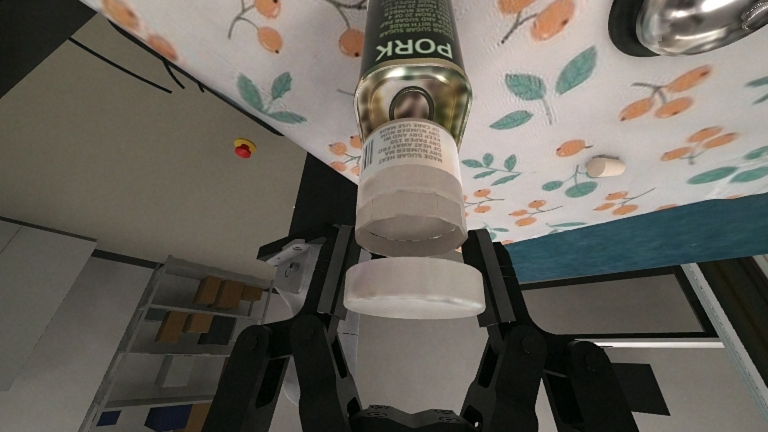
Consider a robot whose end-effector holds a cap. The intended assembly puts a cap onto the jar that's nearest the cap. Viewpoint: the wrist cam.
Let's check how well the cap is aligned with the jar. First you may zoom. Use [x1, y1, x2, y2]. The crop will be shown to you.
[310, 140, 500, 330]
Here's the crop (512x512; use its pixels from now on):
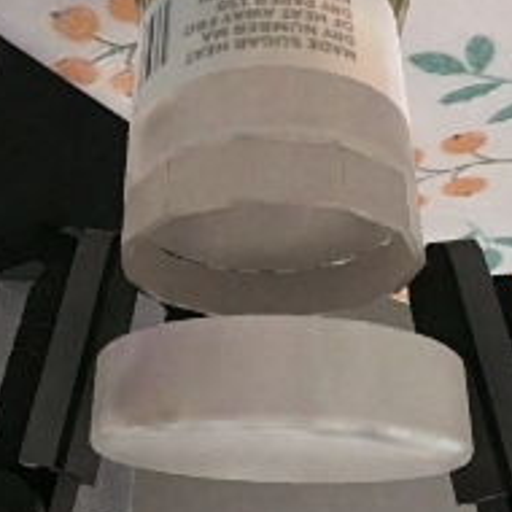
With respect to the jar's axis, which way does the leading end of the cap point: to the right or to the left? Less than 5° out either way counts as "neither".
neither
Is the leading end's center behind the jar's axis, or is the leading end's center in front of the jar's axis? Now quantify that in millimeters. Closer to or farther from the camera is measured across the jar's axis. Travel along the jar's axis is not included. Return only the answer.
Behind, 3.4 mm
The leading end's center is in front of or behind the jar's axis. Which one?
Behind
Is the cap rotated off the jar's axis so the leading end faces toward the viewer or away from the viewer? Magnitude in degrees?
Toward, 1°
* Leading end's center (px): (275,372)
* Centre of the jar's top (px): (269,270)
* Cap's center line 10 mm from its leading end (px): (275,439)
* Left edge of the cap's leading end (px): (101,369)
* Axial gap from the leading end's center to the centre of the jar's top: 15.7 mm
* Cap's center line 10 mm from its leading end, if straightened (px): (276,439)
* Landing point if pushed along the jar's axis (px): (273,278)
